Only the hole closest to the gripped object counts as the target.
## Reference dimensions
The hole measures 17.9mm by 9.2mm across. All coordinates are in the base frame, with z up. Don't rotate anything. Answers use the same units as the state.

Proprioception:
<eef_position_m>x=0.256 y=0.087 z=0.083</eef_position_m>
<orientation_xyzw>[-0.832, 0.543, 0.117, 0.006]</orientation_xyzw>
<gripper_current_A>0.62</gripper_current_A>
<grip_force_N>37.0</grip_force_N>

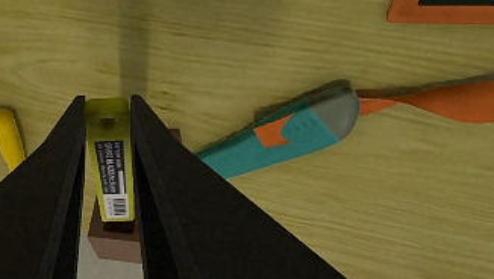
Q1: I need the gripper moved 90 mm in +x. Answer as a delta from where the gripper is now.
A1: x=0.090 y=0.000 z=0.000
